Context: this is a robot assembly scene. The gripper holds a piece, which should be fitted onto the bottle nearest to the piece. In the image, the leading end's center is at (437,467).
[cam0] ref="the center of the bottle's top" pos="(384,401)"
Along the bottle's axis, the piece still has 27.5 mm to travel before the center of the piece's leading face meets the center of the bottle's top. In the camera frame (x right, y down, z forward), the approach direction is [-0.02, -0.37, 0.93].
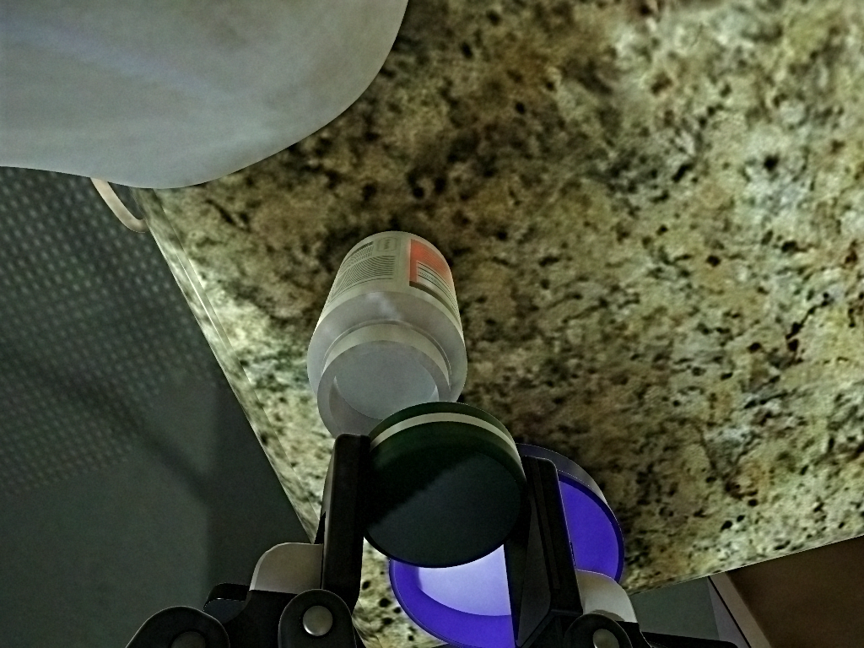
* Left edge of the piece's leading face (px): (354,470)
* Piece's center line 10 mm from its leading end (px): (440,497)
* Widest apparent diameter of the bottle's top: 134 px
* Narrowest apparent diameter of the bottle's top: 116 px
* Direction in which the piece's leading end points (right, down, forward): [-0.08, -0.47, 0.88]
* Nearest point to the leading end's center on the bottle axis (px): (378,457)
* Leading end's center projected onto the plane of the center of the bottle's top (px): (433,410)
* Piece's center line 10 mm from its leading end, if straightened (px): (438,493)
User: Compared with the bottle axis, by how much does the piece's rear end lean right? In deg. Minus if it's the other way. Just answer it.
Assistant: +3
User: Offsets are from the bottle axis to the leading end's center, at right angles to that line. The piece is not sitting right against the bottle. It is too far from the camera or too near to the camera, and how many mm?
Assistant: Too far from the camera, by 3 mm.
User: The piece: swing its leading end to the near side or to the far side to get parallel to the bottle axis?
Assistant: Far side
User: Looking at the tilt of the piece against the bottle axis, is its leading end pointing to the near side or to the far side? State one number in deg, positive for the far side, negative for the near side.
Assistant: -6
